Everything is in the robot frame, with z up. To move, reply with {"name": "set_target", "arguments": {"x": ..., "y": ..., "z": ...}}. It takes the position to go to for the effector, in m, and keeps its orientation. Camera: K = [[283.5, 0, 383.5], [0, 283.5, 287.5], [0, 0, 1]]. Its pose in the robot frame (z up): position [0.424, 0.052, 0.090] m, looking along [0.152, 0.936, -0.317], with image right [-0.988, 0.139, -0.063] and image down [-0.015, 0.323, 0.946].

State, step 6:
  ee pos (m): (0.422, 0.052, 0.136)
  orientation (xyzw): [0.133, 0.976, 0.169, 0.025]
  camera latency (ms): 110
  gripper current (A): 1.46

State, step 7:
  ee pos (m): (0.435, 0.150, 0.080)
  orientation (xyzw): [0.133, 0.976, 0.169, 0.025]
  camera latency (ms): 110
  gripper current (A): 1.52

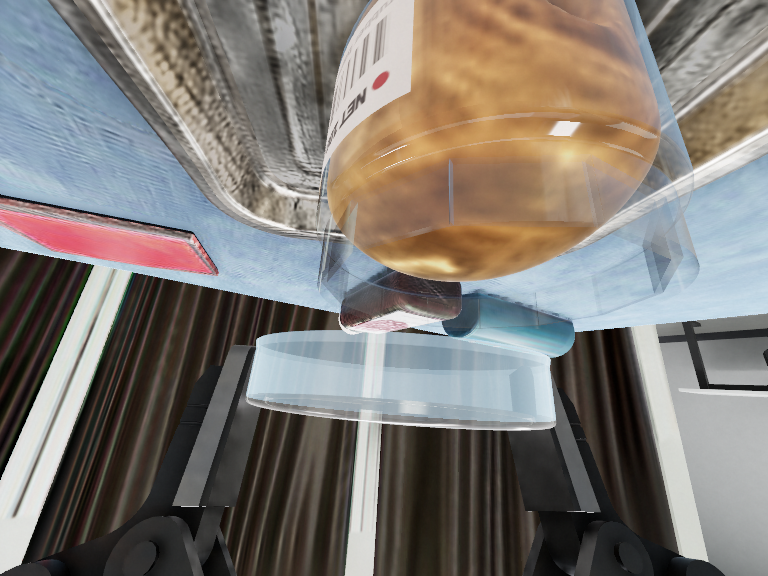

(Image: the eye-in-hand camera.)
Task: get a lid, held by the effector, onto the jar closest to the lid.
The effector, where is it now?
(0.435, 0.150, 0.080)
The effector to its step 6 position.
{"name": "set_target", "arguments": {"x": 0.422, "y": 0.052, "z": 0.136}}
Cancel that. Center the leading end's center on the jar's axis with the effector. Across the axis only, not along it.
{"name": "set_target", "arguments": {"x": 0.415, "y": 0.131, "z": 0.080}}
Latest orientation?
[0.133, 0.976, 0.169, 0.025]
